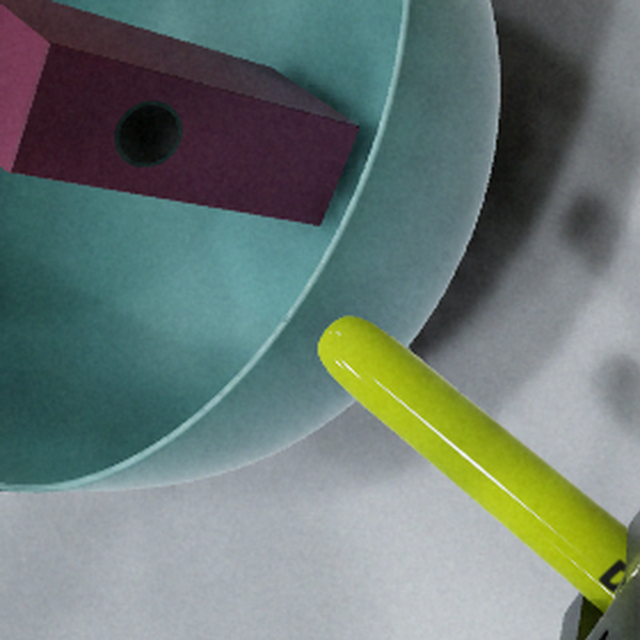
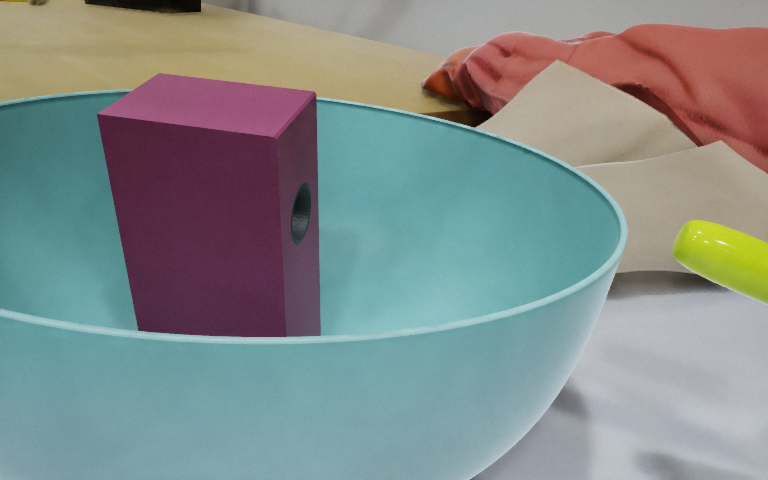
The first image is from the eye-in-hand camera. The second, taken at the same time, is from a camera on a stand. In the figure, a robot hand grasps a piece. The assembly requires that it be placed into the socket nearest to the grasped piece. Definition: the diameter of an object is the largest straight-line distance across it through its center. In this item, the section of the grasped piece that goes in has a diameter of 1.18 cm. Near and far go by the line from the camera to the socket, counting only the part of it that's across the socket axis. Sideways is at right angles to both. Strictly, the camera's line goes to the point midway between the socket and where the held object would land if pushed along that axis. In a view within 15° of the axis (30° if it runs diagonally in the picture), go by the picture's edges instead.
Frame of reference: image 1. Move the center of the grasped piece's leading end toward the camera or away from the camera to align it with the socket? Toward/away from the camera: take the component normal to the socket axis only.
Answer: away
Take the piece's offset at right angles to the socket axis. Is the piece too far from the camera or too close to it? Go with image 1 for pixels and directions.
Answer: Too close to the camera, by 7.5 mm.
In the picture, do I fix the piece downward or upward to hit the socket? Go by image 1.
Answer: Fix it upward in the picture.
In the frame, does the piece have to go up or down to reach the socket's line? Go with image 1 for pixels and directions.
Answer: It has to go up in the frame.
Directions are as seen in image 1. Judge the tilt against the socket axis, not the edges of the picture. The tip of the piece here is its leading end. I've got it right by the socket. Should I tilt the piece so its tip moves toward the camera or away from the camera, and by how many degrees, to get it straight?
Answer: Tip away from the camera, 15.2°
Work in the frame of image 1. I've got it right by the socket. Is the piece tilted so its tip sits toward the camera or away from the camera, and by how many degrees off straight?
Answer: Tip toward the camera, 15.2°
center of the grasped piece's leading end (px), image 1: (334, 334)
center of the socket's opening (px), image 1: (149, 134)
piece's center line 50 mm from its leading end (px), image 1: (560, 520)
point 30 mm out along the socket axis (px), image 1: (220, 193)
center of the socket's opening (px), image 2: (301, 213)
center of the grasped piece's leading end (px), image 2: (679, 237)
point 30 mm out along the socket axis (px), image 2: (423, 232)
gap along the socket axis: 8.47 cm
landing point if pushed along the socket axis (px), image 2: (297, 183)
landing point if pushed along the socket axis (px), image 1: (104, 135)
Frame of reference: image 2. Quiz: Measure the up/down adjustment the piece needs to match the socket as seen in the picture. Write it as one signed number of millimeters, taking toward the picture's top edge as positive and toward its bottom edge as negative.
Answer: -7.0 mm
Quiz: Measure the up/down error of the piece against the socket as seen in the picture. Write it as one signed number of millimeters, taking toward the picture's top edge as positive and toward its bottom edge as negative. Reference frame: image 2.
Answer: +7.0 mm
